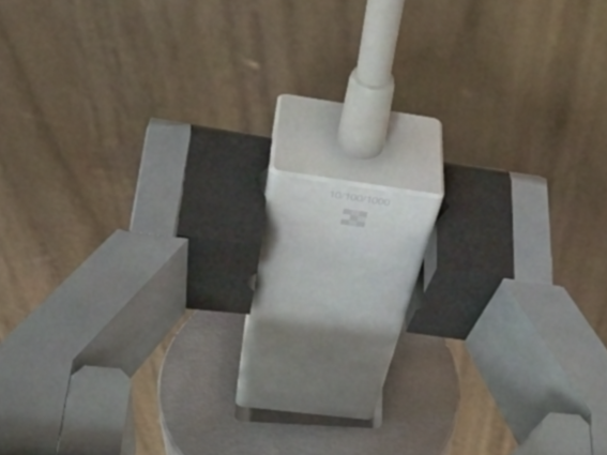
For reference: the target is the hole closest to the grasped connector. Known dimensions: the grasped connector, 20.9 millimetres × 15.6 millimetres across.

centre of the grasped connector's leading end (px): (307, 372)
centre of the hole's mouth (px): (311, 379)
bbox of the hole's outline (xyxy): [233, 333, 383, 428]
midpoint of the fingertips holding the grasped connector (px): (346, 166)
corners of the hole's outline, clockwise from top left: (245, 333), (383, 341), (381, 428), (233, 421)
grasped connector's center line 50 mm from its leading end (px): (357, 134)
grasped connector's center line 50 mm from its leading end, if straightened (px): (314, 118)
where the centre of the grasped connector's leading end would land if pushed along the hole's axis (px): (307, 381)

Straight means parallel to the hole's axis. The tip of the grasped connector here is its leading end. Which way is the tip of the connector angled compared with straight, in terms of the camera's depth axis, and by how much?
Away from the camera, 2°

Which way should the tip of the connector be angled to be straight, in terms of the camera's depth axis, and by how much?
Toward the camera, 2°

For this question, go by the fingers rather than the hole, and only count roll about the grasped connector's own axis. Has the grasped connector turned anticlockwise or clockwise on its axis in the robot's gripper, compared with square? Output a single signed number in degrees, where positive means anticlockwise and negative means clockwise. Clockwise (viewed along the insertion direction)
-1

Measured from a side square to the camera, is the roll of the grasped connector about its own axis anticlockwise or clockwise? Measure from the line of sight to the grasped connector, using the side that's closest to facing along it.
anticlockwise

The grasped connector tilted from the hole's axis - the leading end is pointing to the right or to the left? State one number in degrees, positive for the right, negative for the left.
-6

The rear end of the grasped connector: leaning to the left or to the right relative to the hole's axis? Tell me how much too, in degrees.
right, 6°

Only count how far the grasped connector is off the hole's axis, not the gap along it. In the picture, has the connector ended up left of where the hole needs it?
Yes

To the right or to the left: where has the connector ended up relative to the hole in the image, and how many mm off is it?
To the left, 0.7 mm

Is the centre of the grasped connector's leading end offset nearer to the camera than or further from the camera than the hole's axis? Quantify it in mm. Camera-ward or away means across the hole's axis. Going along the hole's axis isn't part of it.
nearer, 0.5 mm
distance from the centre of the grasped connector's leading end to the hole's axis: 0.8 mm
